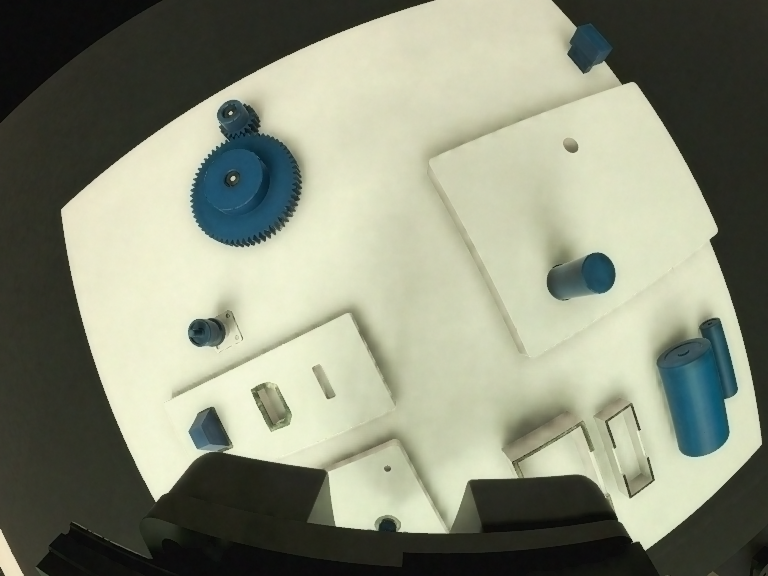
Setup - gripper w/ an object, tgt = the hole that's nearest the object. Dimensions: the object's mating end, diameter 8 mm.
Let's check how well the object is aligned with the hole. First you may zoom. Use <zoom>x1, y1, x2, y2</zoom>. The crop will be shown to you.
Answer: <zoom>320, 470, 420, 570</zoom>
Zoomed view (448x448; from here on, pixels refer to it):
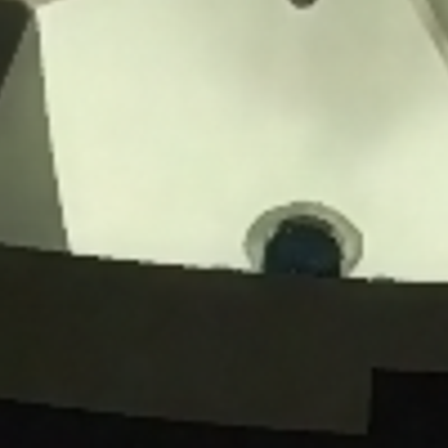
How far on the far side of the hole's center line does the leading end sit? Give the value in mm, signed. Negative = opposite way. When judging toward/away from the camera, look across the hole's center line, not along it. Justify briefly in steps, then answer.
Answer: Leading end at [302, 255], hole at [305, 247]
Gap along the axis ≈ 14.3 mm
Pushed straight in, it lands at [307, 191]
Its miss has a component of 55.7 px to the near side
Scale that way ≈ 7.34 px/mm
Offset = 55.7 / 7.34 = 7.6 mm
So: -7.6
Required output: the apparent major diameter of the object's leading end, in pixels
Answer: 79 px
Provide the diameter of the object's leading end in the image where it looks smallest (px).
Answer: 65 px
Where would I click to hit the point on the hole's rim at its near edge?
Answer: [307, 215]
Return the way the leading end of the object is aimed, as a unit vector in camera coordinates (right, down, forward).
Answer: [0.04, 0.16, 0.99]
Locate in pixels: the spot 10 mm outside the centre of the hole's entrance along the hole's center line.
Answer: [301, 292]
